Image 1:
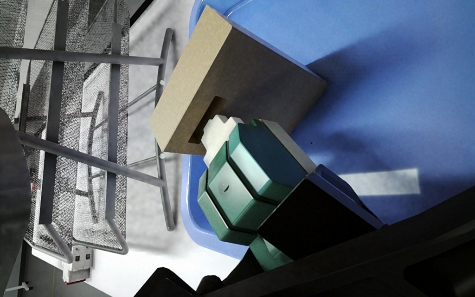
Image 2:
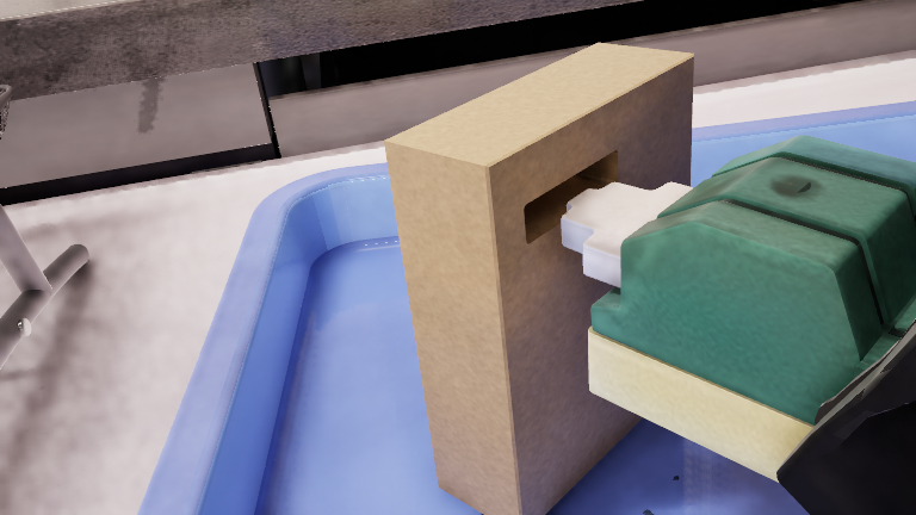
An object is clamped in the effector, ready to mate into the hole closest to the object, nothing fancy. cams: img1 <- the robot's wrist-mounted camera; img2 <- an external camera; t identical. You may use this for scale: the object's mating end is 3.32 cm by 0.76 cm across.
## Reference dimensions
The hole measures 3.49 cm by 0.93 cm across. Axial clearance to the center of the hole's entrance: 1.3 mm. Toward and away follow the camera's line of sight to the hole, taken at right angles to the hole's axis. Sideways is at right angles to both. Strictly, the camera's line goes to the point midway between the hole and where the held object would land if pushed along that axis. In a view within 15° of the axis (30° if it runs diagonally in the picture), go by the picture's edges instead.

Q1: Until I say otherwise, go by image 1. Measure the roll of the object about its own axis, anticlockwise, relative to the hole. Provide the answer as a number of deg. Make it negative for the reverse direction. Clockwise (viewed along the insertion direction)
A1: +1

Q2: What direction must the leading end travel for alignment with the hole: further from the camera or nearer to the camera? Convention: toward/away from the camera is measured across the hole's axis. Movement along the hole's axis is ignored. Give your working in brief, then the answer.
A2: Image 1: leading end at x=210, y=124, hole at x=206, y=121
Image 2: leading end at x=577, y=209, hole at x=574, y=194
Let g be the gap along the axis, d the offset away from image 1's camera, and s the offset to the right in image 1
s ≈ 0.8 mm
In image 1 it looks 2.9 mm out along the axis: 0.72 g + 0.69 d = 2.9
In image 2 it looks 2.9 mm across the axis (down is positive): 1.0 d + 0.05 s = 2.9
Solving: g = 1.3 mm, d = 2.9 mm
Final answer: nearer

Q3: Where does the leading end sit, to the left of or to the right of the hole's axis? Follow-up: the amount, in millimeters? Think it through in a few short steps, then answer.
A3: Leading end at x=210, y=124, hole at x=206, y=121
Gap along the axis ≈ 1.3 mm
Pushed straight in, it lands at x=209, y=123
Its miss has a component of 1.3 px to the right
Scale that way ≈ 1.66 px/mm
Offset = 1.3 / 1.66 = 0.8 mm
Final answer: right, 0.8 mm

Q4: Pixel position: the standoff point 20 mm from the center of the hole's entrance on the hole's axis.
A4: x=221, y=143

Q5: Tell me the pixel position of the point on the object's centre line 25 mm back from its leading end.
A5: x=230, y=153

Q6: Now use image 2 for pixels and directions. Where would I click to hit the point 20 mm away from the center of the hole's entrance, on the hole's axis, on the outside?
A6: x=653, y=215

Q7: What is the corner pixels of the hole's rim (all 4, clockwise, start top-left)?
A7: x=523, y=206, x=617, y=148, x=618, y=185, x=526, y=245

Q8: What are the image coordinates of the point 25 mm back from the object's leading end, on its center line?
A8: x=676, y=241

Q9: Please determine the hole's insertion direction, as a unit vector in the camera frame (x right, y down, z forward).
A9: [-0.73, -0.26, 0.63]

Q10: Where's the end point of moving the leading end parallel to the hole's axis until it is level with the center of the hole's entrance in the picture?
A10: x=572, y=208

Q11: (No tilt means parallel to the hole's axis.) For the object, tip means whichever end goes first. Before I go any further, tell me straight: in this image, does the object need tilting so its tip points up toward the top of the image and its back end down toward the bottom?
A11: No

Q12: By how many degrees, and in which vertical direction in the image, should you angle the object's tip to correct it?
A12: 2° down

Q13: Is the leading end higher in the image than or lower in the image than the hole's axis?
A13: lower

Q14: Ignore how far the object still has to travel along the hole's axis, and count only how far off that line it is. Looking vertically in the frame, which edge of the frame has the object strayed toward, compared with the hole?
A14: The bottom edge
